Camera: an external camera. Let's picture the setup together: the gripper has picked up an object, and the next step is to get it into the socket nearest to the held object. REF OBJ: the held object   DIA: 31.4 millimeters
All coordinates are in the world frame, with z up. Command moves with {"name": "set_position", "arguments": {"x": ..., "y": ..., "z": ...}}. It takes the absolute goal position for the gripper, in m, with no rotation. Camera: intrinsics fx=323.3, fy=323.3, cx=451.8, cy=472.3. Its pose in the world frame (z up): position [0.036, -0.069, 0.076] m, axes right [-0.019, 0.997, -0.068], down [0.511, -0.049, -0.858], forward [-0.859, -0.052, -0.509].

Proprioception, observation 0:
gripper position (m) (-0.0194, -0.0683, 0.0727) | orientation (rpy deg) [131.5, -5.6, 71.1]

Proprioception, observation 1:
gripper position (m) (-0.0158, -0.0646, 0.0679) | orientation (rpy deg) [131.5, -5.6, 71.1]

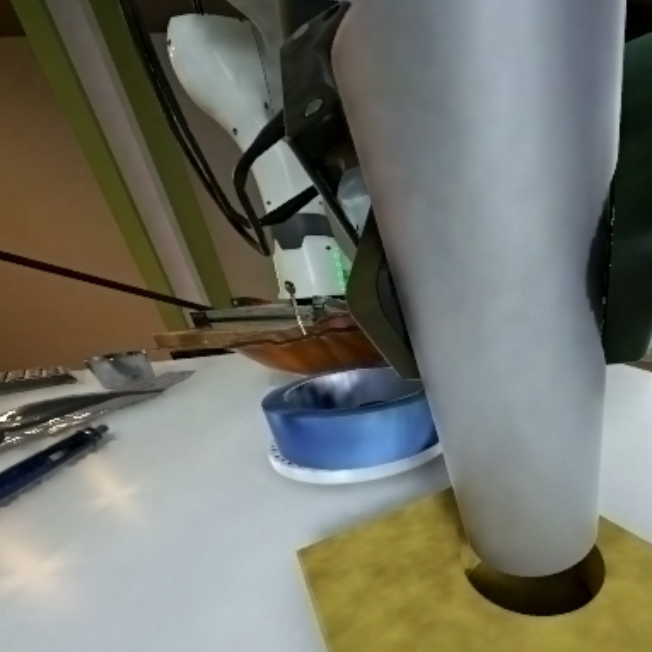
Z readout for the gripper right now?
0.0679
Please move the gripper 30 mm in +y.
{"name": "set_position", "arguments": {"x": -0.0158, "y": -0.0346, "z": 0.0679}}
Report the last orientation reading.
[131.5, -5.6, 71.1]
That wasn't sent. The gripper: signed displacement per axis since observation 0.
(0.0036, 0.0037, -0.0048)
